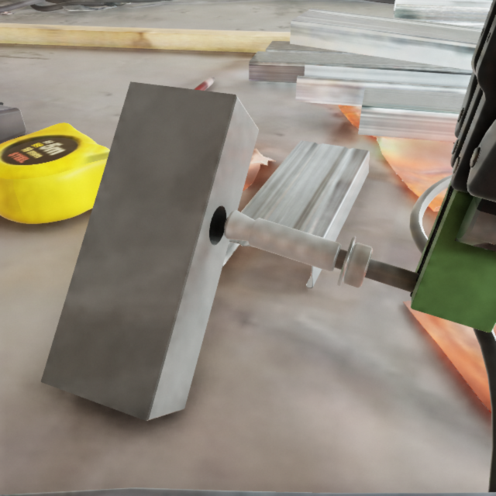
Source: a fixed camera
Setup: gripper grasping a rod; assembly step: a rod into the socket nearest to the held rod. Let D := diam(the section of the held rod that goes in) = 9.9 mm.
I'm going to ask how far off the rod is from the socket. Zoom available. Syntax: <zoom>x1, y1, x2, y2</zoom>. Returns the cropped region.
<zoom>200, 140, 350, 290</zoom>
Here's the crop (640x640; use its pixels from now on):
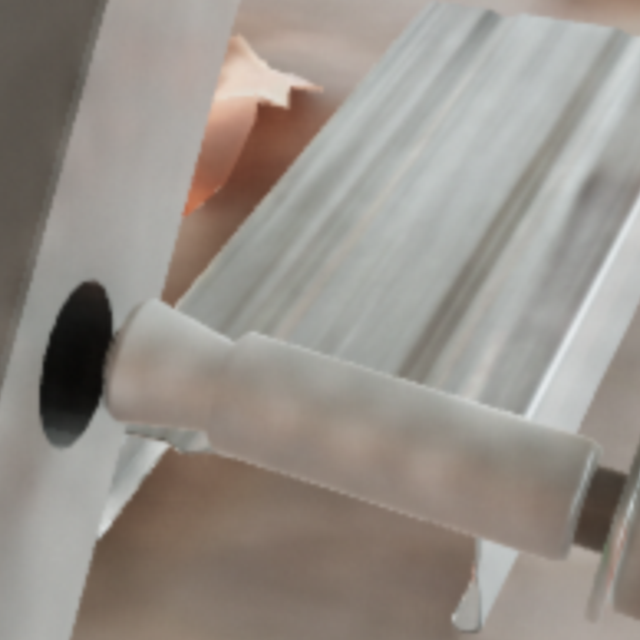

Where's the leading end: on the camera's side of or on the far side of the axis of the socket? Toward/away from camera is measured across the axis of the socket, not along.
camera's side

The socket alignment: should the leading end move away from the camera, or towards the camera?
away

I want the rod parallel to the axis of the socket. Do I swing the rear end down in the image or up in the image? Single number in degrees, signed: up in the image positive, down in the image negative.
5.6

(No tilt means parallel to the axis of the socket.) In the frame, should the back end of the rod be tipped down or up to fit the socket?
up

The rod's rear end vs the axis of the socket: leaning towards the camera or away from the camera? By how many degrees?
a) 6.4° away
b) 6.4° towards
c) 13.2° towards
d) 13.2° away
a
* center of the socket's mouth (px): [77, 364]
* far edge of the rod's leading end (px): [129, 356]
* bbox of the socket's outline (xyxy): [39, 280, 112, 448]
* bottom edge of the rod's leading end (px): [95, 411]
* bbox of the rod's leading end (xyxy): [90, 295, 137, 411]
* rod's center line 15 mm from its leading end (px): [294, 411]
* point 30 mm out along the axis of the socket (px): [438, 442]
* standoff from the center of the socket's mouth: 4 mm
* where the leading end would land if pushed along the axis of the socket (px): [68, 343]
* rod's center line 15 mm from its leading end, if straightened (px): [294, 391]
